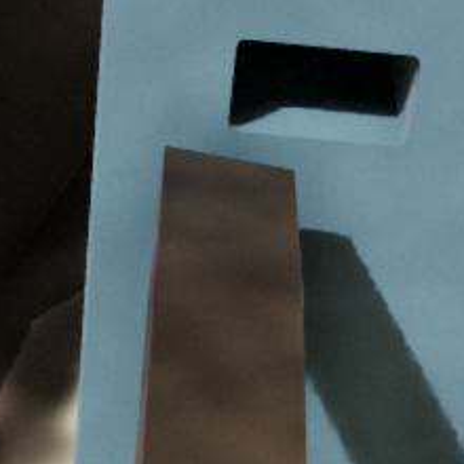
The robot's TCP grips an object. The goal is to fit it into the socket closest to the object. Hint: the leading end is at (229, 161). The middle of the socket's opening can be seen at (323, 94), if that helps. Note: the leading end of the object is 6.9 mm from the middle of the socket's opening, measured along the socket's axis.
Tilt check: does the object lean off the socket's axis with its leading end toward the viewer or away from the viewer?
Toward
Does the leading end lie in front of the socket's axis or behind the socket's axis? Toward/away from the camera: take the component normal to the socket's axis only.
Behind
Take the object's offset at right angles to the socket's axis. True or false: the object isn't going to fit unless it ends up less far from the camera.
True
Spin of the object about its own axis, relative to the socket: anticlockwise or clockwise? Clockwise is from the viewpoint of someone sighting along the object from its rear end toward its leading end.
Clockwise
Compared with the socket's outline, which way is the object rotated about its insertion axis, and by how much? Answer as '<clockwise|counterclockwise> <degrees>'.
clockwise 6
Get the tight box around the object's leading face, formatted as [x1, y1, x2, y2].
[163, 143, 294, 177]
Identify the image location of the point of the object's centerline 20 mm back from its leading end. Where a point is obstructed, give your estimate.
(224, 321)
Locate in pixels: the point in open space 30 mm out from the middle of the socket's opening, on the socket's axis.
(343, 294)
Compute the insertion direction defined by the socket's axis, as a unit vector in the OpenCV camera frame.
[-0.01, -0.50, 0.86]
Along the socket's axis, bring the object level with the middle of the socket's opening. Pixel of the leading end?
(230, 121)
